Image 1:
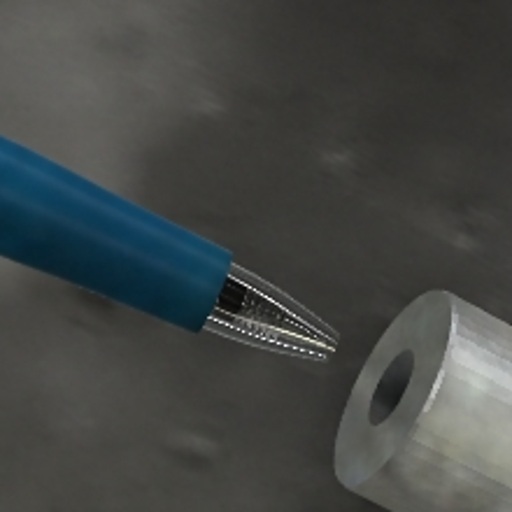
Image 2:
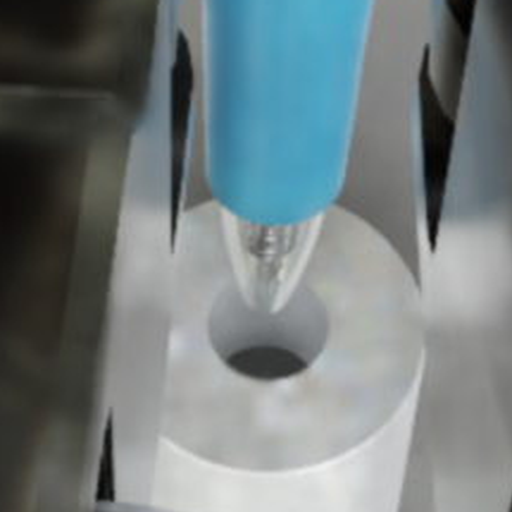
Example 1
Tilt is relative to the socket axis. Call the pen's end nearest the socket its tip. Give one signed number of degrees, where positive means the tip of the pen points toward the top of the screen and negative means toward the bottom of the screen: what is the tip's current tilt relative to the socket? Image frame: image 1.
2.8
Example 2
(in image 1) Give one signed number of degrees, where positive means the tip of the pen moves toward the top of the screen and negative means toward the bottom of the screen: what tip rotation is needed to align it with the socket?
-2.8
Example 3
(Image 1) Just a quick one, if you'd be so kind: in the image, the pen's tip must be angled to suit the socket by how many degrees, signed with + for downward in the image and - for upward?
+2.8°
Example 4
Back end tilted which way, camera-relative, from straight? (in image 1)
Away from the camera.
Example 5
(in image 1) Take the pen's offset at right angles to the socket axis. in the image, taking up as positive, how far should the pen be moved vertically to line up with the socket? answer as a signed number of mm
-1.0 mm
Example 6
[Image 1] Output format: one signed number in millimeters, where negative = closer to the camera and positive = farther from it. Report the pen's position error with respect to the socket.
-2.3
